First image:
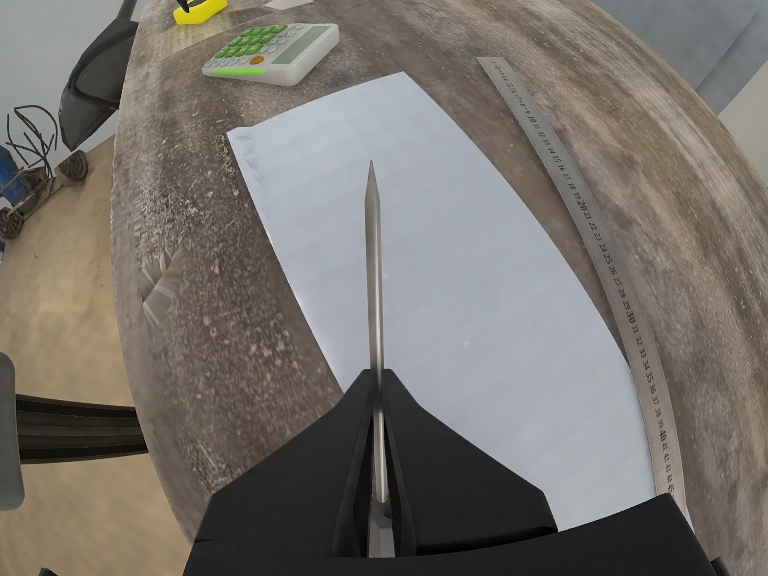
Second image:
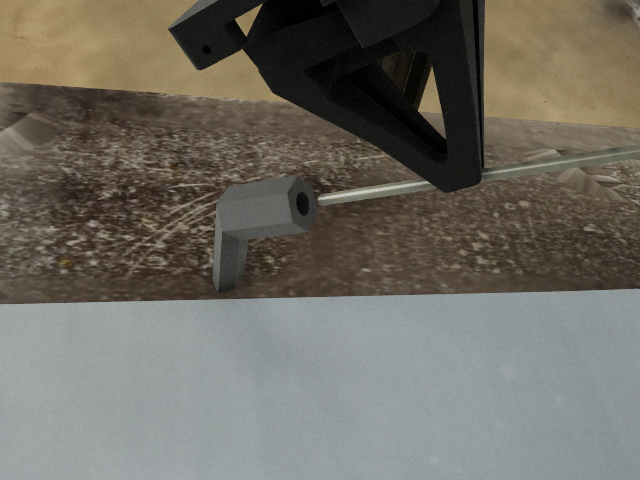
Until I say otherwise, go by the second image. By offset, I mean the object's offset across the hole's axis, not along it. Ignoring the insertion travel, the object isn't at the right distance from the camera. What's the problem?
It's too far from the camera.
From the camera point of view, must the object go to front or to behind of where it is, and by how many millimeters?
To front, 5 mm
